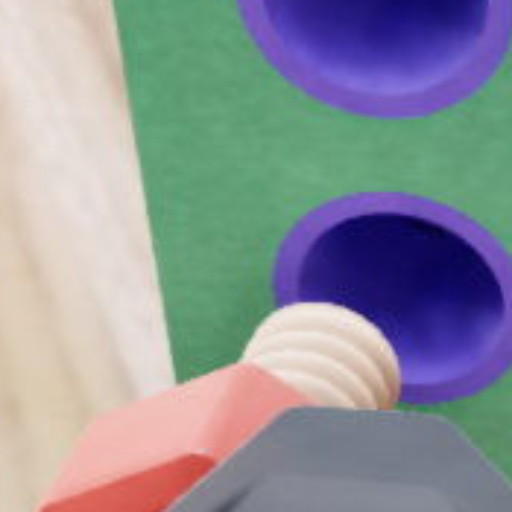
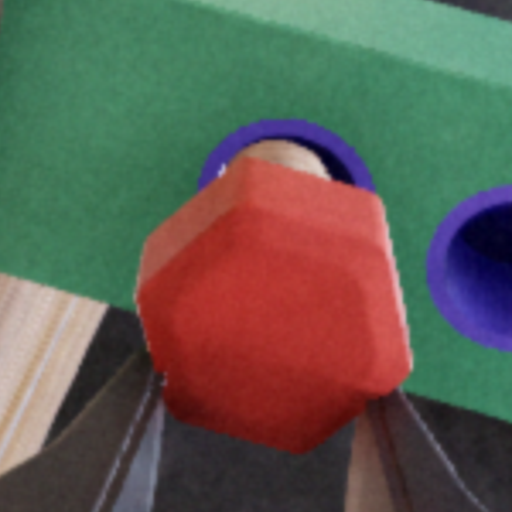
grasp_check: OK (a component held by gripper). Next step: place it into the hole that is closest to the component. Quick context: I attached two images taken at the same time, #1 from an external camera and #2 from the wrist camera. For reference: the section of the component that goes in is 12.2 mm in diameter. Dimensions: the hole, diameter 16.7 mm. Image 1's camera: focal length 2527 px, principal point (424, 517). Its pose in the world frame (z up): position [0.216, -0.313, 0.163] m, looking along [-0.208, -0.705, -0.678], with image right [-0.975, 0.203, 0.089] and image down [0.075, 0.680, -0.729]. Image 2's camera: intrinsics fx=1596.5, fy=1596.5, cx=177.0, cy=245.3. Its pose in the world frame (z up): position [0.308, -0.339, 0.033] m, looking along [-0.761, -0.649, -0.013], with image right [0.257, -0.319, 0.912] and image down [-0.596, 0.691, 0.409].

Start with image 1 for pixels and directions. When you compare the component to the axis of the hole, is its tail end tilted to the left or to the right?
Left
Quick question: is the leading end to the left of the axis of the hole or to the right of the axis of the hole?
Left
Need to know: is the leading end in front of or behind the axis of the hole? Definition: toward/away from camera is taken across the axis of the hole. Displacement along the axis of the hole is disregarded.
Behind
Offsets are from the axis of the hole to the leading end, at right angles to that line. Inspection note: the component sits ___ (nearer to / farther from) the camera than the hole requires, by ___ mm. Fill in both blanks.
Farther from, 2.9 mm
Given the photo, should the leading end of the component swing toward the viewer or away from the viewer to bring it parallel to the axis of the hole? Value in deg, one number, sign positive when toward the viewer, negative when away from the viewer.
7
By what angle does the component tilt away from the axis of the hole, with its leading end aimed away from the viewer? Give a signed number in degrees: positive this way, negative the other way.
7
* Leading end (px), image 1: (326, 365)
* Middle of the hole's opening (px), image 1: (400, 300)
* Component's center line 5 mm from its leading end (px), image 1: (310, 397)
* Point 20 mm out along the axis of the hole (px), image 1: (342, 461)
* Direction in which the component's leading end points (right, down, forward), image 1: [0.22, -0.55, 0.81]
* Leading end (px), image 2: (275, 189)
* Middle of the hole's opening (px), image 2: (285, 204)
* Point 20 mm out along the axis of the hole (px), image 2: (261, 275)
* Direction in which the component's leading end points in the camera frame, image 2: [0.06, -0.42, 0.90]
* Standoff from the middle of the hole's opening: 7.2 mm
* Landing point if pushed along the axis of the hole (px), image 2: (283, 166)
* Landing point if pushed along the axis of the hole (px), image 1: (347, 311)
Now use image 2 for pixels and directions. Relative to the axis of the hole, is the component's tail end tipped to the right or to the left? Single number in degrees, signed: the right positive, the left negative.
8
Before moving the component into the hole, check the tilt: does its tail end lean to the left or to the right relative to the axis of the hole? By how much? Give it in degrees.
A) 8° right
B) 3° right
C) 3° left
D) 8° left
A
